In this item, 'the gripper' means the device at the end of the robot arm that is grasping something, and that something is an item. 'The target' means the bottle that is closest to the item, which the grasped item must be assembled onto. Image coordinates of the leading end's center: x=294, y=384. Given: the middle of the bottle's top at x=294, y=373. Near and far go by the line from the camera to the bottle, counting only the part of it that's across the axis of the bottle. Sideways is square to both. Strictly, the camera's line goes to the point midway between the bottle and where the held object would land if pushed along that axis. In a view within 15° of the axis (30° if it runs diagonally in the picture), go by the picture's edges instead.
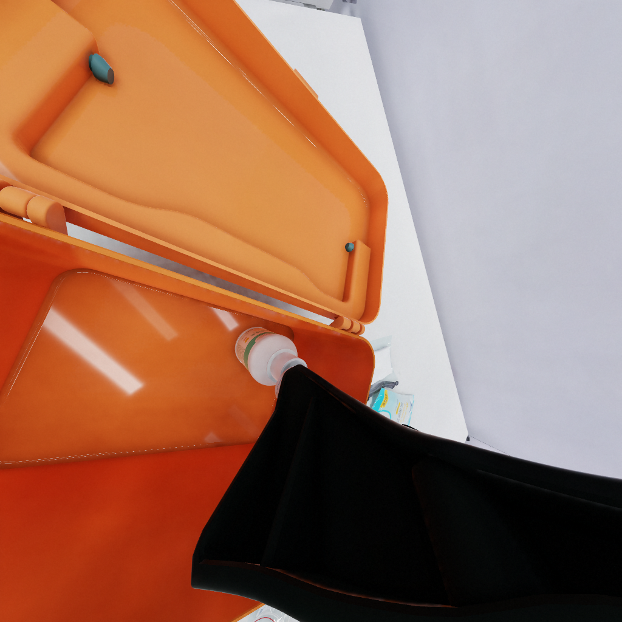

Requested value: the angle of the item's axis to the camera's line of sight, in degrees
38°

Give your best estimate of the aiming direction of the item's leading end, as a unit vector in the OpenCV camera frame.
[-0.51, -0.12, 0.85]

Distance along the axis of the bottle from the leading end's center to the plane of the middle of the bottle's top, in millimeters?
5 mm

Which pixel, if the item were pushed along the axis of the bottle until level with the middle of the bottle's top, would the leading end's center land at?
x=290, y=382

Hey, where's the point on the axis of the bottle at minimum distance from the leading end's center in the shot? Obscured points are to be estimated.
x=298, y=376
